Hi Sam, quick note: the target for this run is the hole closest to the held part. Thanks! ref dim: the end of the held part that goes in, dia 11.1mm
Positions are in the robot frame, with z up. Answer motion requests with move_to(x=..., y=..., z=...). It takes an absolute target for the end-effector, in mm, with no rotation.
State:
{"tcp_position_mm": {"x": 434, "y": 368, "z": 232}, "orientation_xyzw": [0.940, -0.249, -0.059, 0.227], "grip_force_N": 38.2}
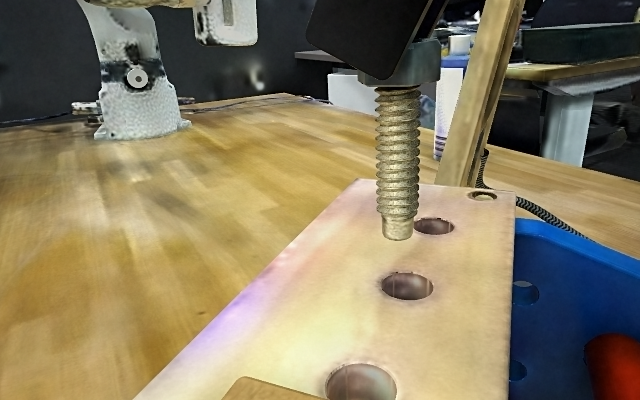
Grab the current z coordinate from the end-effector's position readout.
232 mm
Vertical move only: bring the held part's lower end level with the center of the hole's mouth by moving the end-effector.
move_to(x=434, y=368, z=219)
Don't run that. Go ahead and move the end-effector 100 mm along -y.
move_to(x=434, y=268, z=232)
